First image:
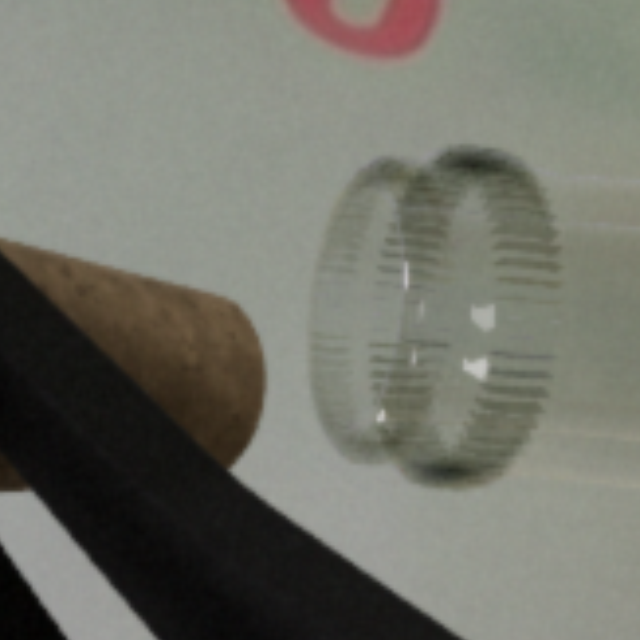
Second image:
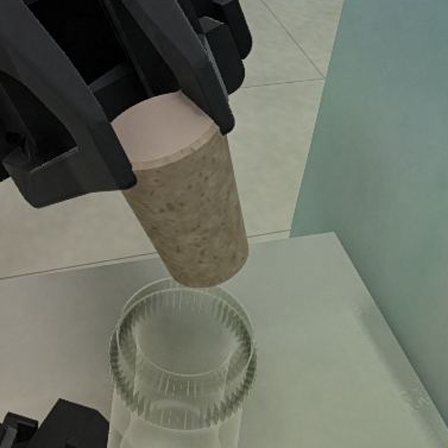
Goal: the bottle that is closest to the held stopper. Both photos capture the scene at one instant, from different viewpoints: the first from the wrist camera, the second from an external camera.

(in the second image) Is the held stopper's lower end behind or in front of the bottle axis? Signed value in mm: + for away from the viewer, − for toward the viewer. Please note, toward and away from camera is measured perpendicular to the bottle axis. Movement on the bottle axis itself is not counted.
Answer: 8.0
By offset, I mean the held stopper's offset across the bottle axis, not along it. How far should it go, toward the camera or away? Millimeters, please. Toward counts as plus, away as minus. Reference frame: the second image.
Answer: +8.0 mm
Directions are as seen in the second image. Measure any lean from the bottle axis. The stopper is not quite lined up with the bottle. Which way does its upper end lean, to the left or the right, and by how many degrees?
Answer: To the left, 21°
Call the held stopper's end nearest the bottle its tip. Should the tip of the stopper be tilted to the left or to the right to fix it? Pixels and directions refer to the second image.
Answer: The tip should be tilted to the left.
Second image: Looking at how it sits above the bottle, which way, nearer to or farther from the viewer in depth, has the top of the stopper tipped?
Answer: Away from the viewer
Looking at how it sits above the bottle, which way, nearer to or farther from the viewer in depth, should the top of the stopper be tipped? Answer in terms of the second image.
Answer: Toward the viewer
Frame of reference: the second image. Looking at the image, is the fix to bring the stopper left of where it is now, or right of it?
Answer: The fix is to bring it left.
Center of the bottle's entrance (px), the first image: (352, 308)
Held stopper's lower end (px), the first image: (213, 388)
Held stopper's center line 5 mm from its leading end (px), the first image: (167, 384)
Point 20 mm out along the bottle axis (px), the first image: (136, 286)
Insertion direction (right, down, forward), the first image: [0.98, 0.12, 0.13]
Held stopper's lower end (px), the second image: (209, 259)
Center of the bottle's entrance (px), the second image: (186, 325)
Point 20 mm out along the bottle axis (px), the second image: (194, 260)
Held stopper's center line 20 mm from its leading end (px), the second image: (180, 183)
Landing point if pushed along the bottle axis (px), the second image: (204, 296)
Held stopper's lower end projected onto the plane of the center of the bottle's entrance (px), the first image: (337, 398)
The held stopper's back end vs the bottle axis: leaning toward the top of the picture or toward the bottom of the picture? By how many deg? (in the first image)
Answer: 1 degree up
